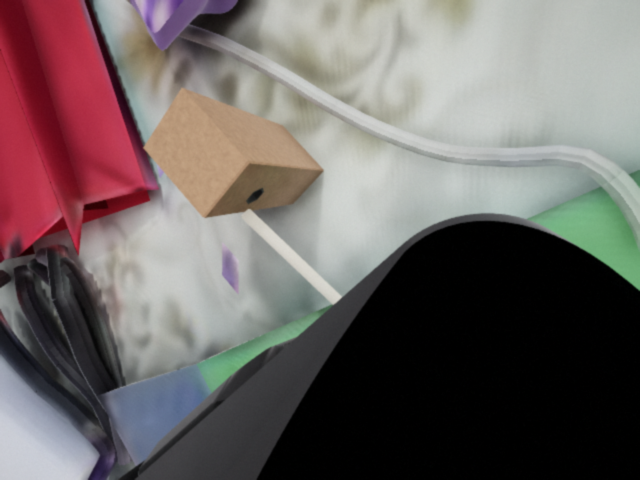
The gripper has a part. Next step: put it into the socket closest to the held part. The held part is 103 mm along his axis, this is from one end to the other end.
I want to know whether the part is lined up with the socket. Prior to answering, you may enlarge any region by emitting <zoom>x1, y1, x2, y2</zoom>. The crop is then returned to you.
<zoom>190, 170, 320, 300</zoom>
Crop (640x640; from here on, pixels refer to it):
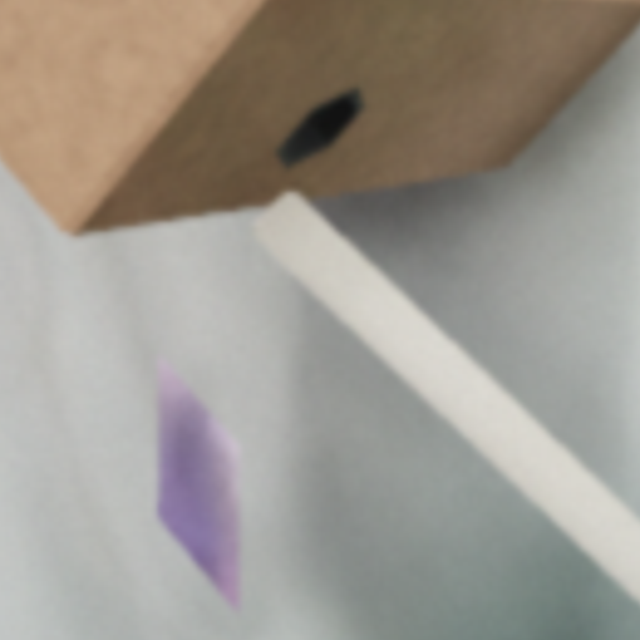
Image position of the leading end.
(270, 210)
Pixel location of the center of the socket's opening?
(321, 128)
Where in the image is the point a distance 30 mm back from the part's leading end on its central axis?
(616, 540)
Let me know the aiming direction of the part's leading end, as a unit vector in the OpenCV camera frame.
[-0.72, -0.69, -0.08]
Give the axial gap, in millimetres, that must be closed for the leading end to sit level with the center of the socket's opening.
1.7 mm
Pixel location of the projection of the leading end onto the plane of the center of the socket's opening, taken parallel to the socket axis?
(253, 190)
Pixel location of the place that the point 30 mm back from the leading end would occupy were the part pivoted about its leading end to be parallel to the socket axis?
(589, 574)
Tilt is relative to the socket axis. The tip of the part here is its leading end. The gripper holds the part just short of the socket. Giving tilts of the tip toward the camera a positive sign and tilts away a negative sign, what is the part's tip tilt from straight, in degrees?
+10.0°
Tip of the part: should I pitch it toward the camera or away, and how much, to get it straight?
Away, 10.0°
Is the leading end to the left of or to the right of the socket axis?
Left
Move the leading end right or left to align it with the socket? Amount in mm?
Right, 5.7 mm
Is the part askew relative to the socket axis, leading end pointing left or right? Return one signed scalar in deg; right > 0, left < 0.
-4.9
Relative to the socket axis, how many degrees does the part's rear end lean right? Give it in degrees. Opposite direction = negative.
+4.9
